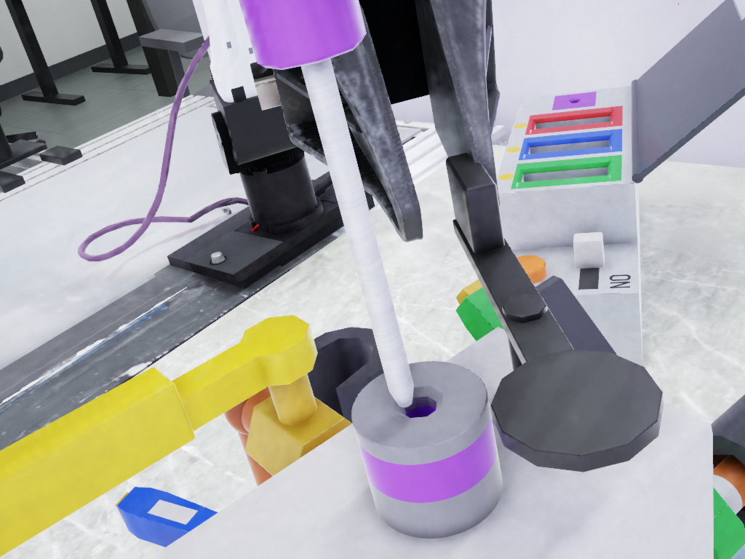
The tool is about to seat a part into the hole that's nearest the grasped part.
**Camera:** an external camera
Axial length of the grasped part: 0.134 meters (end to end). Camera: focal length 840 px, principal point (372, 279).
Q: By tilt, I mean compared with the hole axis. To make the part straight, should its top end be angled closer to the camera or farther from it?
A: It should be angled closer to the camera.
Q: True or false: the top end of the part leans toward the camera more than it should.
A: False
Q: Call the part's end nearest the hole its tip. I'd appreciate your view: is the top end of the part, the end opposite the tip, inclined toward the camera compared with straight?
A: No
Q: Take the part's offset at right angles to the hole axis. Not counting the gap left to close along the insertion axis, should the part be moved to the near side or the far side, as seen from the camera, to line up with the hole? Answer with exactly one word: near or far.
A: far
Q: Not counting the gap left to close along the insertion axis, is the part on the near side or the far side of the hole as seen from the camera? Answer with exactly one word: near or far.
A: near
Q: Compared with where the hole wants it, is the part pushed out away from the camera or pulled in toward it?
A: Pulled in
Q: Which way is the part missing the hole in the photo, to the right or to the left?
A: It's missing it to the left.
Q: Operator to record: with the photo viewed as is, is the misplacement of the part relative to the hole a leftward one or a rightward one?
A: Leftward
